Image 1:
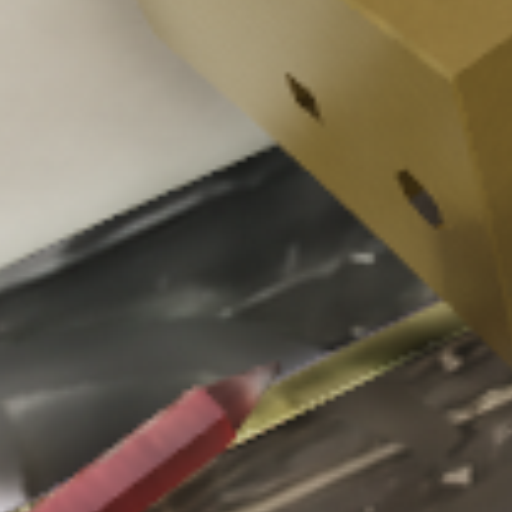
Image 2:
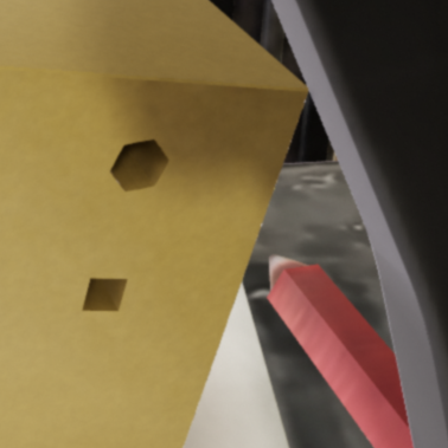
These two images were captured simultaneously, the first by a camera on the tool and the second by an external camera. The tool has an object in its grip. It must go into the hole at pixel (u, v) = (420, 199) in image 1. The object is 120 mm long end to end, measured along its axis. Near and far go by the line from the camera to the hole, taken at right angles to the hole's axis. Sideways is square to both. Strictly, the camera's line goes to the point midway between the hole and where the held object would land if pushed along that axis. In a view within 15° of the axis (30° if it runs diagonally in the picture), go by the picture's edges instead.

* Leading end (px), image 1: (281, 362)
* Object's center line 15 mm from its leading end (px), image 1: (181, 438)
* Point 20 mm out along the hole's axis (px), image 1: (280, 302)
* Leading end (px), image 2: (272, 256)
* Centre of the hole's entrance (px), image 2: (139, 165)
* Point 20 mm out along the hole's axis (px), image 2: (189, 236)
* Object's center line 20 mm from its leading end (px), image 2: (332, 333)
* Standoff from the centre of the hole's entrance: 22.8 mm
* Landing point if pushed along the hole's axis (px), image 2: (206, 175)
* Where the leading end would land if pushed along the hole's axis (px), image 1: (432, 251)
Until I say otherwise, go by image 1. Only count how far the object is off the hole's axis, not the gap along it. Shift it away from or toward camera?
Toward
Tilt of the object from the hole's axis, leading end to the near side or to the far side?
Far side
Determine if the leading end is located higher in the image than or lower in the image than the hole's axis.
Lower
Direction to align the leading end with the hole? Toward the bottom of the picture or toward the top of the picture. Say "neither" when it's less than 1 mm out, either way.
Up
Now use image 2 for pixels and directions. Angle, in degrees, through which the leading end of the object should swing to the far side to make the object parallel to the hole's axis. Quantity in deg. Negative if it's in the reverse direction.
-9
